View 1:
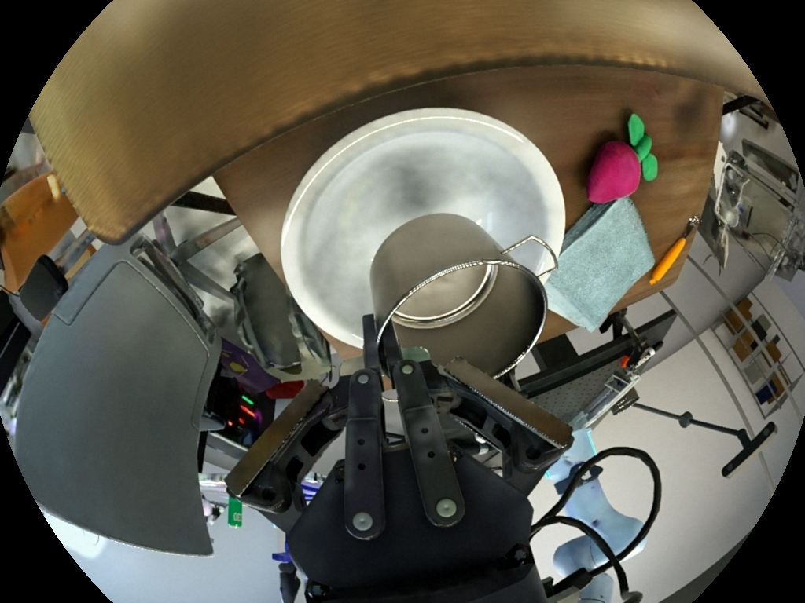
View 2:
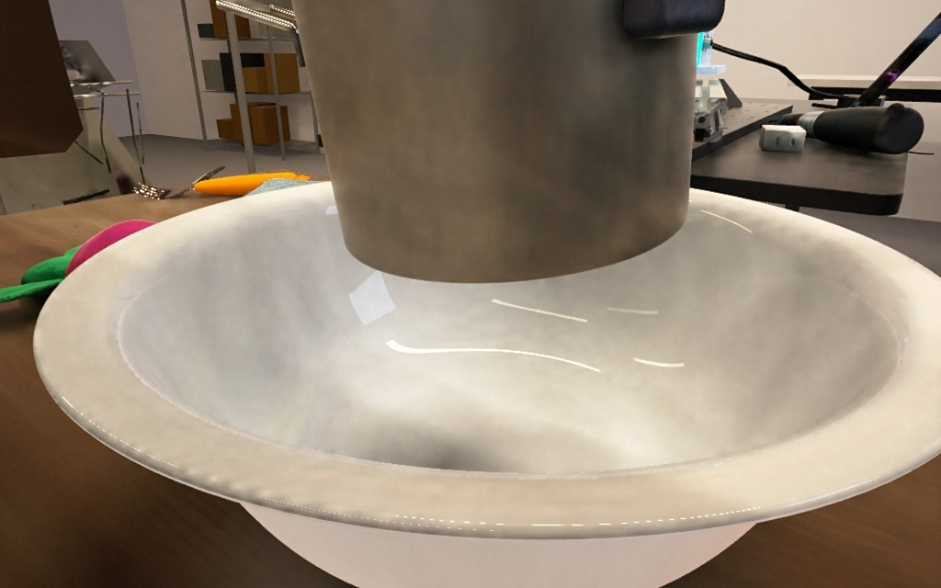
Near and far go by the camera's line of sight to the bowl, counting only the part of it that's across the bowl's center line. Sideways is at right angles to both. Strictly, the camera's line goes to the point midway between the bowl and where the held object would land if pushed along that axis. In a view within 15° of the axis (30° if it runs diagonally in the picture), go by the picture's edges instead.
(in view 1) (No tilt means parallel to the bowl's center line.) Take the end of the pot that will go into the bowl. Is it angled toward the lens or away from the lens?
Away from the lens

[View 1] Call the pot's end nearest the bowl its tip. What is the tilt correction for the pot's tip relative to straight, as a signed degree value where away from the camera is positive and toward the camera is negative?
-5°

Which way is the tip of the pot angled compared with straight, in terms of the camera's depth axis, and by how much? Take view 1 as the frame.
Away from the camera, 5°

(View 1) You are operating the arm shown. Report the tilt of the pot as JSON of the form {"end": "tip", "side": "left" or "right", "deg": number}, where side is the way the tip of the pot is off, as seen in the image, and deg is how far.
{"end": "tip", "side": "left", "deg": 4}

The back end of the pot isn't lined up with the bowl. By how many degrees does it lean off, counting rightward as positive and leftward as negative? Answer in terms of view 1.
+4°

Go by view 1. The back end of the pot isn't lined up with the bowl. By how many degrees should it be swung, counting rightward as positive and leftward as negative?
-4°

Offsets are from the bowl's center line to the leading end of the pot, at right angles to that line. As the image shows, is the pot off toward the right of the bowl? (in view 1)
No

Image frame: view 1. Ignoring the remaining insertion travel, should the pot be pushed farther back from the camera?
No.

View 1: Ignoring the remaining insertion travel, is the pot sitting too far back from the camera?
Yes.
